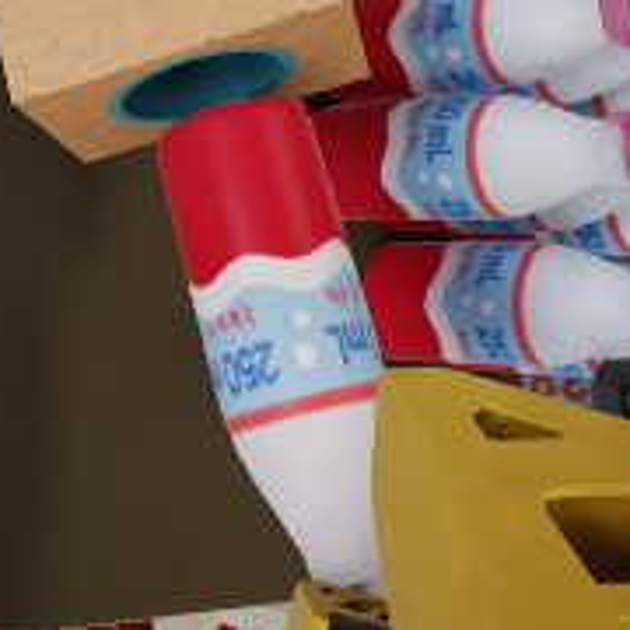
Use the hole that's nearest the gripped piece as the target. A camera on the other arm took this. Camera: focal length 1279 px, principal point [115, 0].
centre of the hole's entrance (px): [201, 87]
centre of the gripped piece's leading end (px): [229, 120]
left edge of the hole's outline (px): [121, 109]
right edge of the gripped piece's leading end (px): [302, 101]
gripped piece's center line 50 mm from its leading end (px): [275, 289]
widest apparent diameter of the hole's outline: 166 px
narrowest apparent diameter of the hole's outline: 53 px
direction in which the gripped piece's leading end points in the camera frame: [-0.22, -0.90, 0.38]
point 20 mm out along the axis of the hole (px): [219, 152]
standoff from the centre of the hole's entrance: 7.8 mm
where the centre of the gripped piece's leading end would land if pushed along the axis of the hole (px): [222, 96]
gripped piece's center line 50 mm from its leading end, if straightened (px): [275, 288]
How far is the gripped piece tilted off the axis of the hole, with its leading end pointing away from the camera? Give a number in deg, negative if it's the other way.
-1
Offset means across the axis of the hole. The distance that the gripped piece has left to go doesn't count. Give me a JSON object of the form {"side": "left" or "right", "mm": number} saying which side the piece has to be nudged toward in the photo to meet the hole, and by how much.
{"side": "left", "mm": 5.0}
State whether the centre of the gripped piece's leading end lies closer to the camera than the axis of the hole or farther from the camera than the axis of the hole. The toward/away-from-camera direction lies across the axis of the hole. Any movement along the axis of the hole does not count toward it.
farther
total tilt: 1 deg
